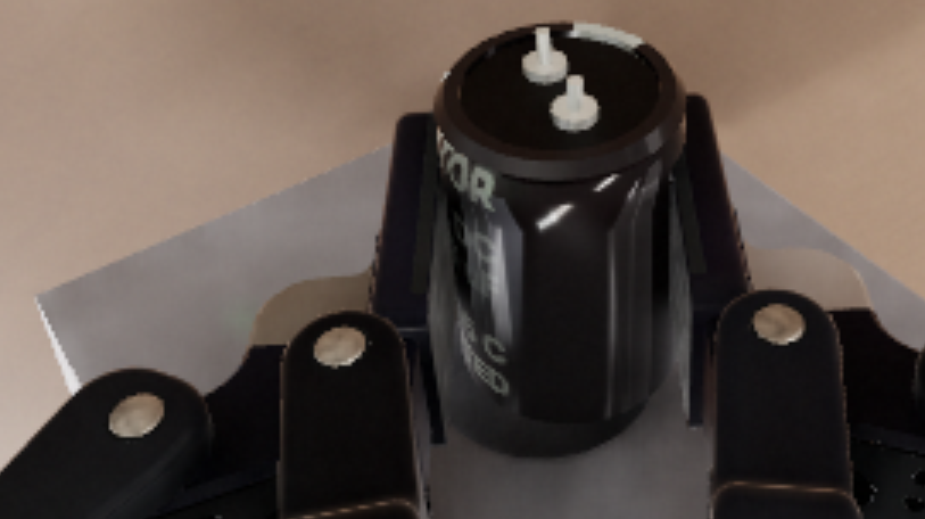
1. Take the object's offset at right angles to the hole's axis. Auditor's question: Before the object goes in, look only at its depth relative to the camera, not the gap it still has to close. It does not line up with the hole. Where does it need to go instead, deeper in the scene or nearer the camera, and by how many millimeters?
Nearer the camera, 2 mm
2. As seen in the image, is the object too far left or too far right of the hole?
Too far right
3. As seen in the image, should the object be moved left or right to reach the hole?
Left
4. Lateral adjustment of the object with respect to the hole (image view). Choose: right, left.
Left
